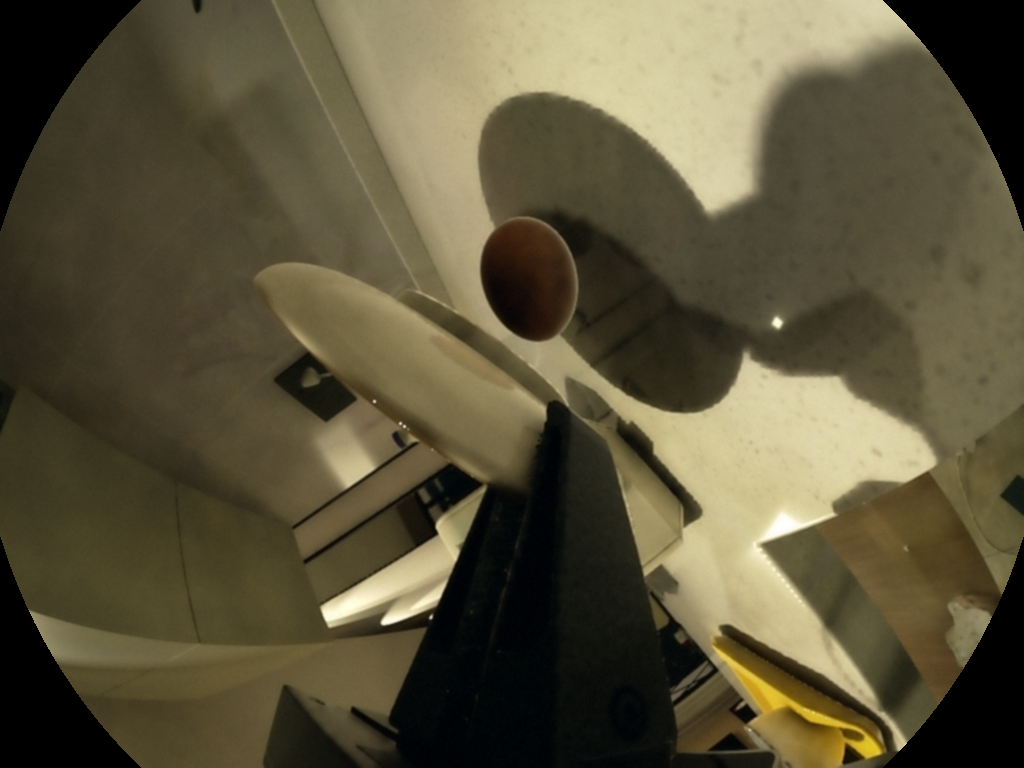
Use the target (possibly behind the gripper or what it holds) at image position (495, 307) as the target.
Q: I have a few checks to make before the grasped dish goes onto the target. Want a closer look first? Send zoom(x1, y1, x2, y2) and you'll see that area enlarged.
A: zoom(320, 240, 630, 550)
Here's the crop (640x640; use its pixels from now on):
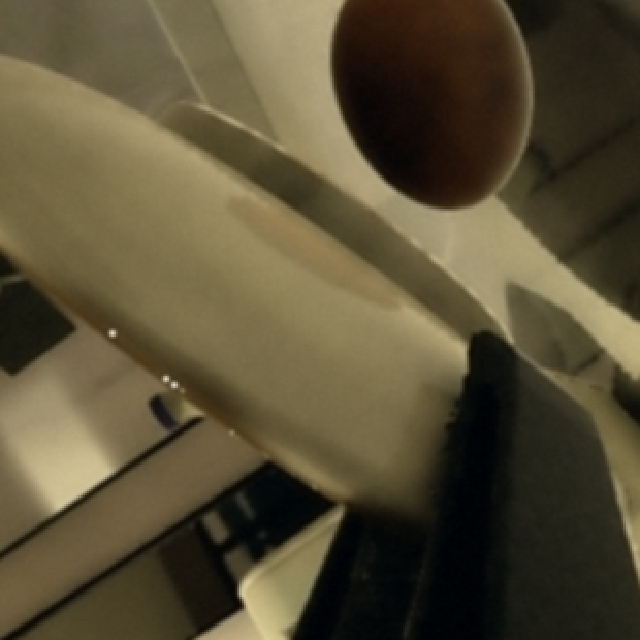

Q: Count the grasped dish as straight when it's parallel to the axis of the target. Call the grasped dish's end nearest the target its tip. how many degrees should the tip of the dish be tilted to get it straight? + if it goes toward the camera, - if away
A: +2.1°

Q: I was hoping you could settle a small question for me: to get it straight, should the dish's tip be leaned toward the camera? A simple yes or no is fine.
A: Yes

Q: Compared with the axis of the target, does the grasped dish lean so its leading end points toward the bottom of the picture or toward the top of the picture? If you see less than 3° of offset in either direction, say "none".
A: Up

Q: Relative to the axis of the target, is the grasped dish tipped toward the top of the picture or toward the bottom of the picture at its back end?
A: Down
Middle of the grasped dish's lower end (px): (342, 235)
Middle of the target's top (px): (361, 138)
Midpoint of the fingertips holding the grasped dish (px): (454, 383)
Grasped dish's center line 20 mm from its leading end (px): (285, 313)
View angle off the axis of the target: 77.4°
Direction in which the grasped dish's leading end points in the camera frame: [0.58, -0.81, 0.12]
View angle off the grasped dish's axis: 81.9°
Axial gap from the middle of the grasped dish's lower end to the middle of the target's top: 15 mm
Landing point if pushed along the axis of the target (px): (401, 196)
